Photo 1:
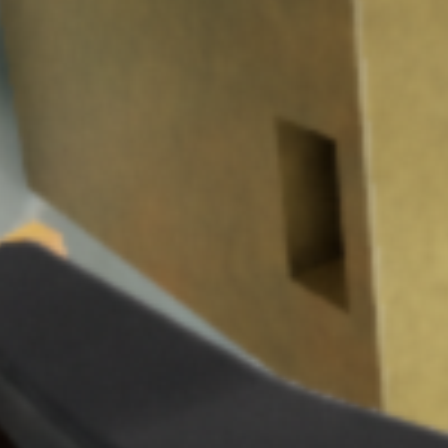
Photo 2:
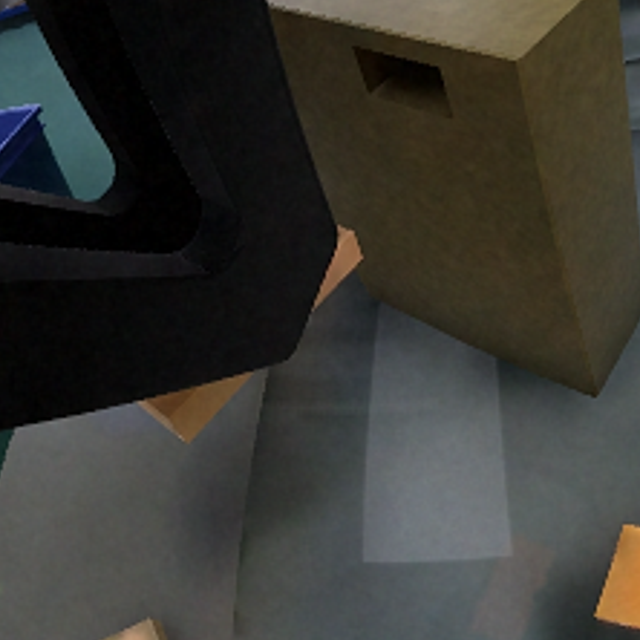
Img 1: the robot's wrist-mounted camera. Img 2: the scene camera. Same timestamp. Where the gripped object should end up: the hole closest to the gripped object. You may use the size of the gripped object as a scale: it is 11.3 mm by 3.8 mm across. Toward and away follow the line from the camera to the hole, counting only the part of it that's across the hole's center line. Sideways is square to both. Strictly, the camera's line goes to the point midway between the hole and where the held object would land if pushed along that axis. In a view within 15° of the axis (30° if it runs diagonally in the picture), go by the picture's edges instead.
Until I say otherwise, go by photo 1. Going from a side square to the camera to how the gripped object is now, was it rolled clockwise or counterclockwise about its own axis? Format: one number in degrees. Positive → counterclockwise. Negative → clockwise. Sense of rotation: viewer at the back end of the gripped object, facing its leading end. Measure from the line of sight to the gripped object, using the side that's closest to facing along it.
-34
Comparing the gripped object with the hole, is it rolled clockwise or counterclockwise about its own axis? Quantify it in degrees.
0°
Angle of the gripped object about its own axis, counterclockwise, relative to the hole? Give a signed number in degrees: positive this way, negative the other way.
0
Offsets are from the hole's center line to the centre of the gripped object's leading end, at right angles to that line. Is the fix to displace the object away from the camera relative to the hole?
No
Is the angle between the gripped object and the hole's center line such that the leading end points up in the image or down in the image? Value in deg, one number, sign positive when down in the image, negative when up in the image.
-10
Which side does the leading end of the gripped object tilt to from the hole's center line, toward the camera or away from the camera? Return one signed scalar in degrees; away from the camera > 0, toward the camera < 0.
4
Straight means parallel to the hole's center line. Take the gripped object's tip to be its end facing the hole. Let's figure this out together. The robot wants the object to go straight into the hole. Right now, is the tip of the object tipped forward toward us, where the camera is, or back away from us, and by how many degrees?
Back away from us, 4 degrees.
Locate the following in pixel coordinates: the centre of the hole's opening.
[311, 213]
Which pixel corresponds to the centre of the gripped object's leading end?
[63, 287]
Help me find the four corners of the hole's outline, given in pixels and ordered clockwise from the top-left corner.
[274, 115], [335, 139], [349, 314], [289, 278]
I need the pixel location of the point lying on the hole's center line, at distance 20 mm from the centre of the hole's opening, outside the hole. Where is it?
[99, 291]
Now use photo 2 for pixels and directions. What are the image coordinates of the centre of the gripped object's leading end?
[320, 231]
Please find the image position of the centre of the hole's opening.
[401, 82]
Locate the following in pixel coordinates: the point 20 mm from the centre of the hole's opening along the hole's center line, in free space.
[287, 181]
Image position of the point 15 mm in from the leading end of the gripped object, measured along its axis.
[231, 316]
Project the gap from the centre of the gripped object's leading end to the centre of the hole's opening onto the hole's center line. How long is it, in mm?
20.3 mm
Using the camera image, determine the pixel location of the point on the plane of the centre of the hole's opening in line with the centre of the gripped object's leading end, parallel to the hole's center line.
[427, 126]
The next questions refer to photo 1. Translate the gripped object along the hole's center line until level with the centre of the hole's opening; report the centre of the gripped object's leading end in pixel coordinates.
[266, 214]
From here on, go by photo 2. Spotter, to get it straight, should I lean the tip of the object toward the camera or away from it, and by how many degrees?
Toward the camera, 11°
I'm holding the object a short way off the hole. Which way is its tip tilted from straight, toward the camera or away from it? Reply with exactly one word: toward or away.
away
